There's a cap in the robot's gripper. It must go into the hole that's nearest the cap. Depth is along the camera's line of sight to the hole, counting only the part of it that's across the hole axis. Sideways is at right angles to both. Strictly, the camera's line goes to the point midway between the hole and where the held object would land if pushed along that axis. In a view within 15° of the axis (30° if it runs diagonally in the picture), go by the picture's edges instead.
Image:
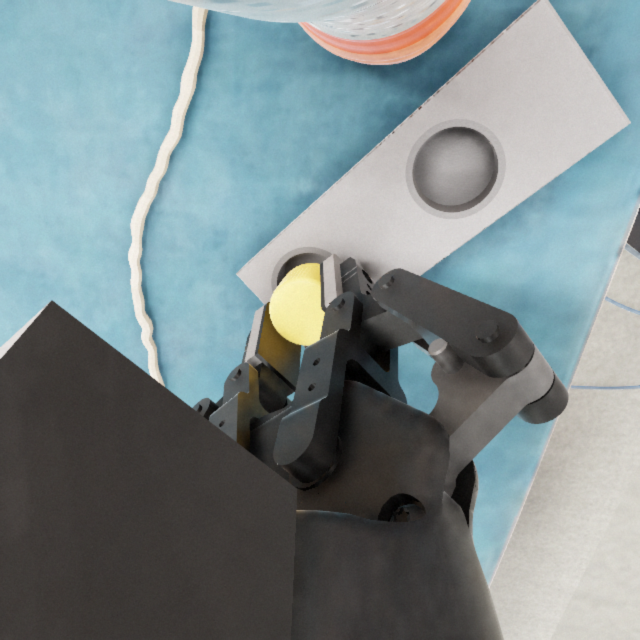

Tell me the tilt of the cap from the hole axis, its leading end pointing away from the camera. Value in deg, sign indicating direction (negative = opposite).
+4
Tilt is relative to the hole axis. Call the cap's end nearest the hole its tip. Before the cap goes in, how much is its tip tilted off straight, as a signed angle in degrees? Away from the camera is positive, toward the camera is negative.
+4°
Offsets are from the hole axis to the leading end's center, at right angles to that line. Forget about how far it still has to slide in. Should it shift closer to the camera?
Yes
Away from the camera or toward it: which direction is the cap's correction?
Toward the camera.
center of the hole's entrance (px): (311, 286)
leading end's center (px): (313, 296)
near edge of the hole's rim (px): (327, 258)
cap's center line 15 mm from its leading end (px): (306, 308)
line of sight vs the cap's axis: 21°
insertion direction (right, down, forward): [0.20, -0.42, 0.89]
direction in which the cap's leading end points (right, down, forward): [0.17, -0.36, 0.92]
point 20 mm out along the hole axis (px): (299, 305)
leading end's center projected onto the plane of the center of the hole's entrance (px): (315, 294)
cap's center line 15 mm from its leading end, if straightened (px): (305, 311)
